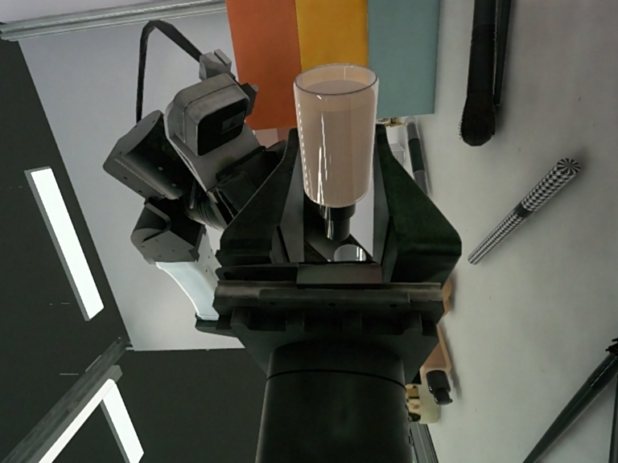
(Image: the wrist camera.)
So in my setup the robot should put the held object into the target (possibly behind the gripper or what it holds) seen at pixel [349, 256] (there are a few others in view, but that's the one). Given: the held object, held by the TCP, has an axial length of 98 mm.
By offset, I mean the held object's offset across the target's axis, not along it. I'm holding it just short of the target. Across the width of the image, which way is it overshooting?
To the left.
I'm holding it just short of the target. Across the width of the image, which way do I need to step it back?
To the right.
